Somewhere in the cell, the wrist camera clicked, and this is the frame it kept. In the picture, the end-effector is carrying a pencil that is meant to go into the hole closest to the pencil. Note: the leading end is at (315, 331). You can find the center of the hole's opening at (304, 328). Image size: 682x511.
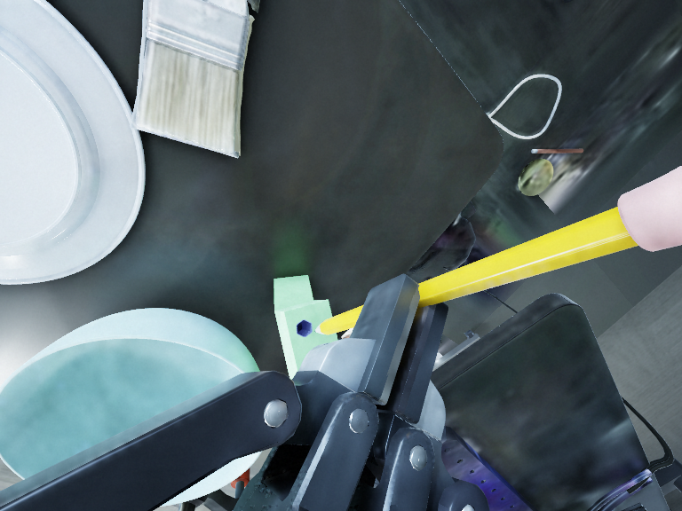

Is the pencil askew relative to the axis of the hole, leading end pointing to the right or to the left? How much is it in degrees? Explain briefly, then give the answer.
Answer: Leading end at (315, 331)
50 mm back along its center line: (363, 314)
If it were straight, that would be at (350, 341)
The difference has a component of 15.1 px to the right
At about 2.31 px/mm, that's 15.1 / 2.31 = 6.5 mm
Its rear end leans asin(6.5 / 50) = 7° that way, so its leading end points to the left
Answer: Left, 7°
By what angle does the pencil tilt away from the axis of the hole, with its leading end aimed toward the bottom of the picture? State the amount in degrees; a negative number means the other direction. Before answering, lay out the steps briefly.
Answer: Leading end at (315, 331)
50 mm back along its center line: (363, 314)
If it were straight, that would be at (350, 341)
The difference has a component of 25.5 px toward the top of the picture
At about 2.56 px/mm, that's 25.5 / 2.56 = 10.0 mm
Its rear end leans asin(10.0 / 50) = 12° that way, so its leading end points toward the bottom of the picture
Answer: 12
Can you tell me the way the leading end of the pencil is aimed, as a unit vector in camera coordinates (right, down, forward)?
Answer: [-0.46, 0.33, 0.82]
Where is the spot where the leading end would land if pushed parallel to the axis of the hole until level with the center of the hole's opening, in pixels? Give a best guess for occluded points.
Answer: (304, 328)
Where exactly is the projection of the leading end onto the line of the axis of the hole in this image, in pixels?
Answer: (315, 331)
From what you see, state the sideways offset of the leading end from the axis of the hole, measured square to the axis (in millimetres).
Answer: 0.1 mm
